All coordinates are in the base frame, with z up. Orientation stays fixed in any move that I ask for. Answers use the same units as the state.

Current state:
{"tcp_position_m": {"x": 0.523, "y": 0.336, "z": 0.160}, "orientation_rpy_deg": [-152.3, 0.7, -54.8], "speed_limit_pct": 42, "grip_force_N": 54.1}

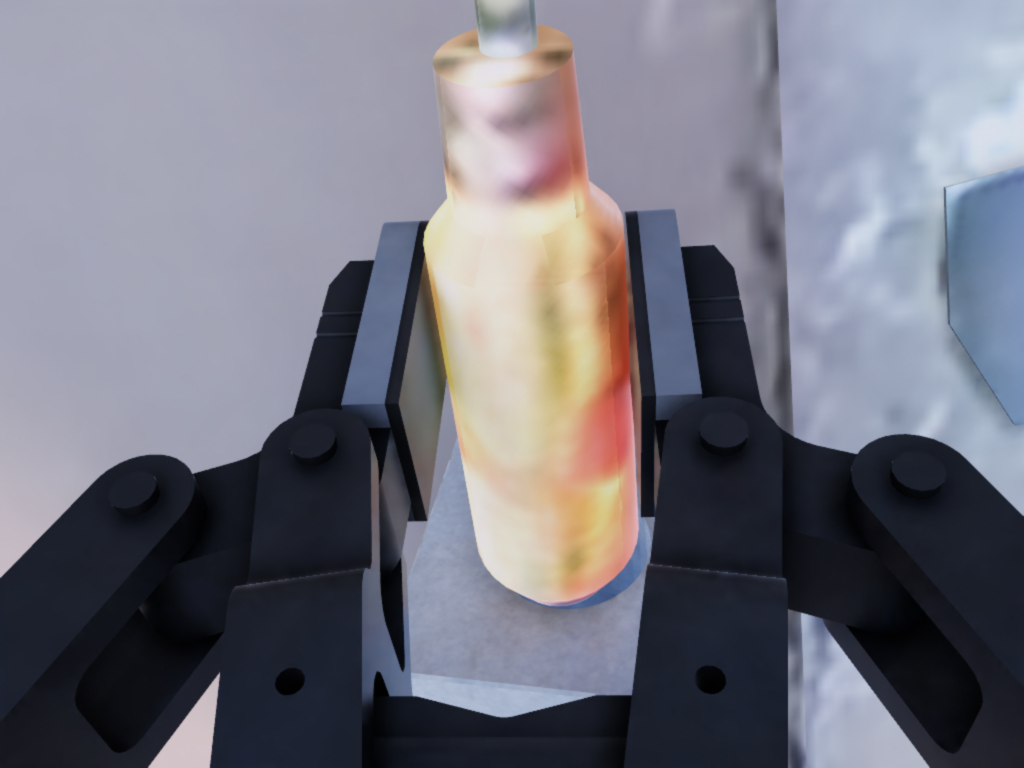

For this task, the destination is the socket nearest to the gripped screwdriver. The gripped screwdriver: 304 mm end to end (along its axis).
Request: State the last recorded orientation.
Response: [-152.3, 0.7, -54.8]

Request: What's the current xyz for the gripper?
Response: {"x": 0.523, "y": 0.336, "z": 0.160}
